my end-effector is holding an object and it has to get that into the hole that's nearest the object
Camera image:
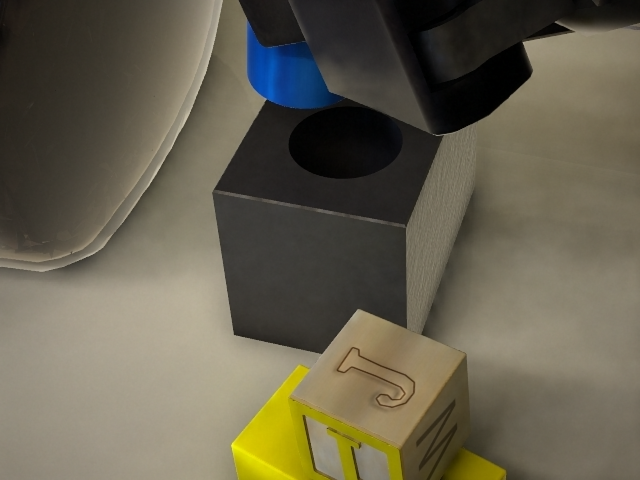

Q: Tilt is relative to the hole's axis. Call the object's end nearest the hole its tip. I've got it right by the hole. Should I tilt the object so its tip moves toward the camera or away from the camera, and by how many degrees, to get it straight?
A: Tip toward the camera, 2.4°

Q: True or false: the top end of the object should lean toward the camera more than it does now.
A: False

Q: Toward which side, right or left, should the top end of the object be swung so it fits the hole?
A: left

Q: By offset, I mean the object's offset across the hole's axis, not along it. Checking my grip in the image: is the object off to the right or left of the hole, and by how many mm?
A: Left, 10 mm

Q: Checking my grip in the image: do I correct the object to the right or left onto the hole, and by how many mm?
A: Right, 10 mm

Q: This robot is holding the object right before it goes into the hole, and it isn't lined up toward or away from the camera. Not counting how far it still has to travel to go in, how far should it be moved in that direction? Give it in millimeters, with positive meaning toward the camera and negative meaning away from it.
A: +3 mm
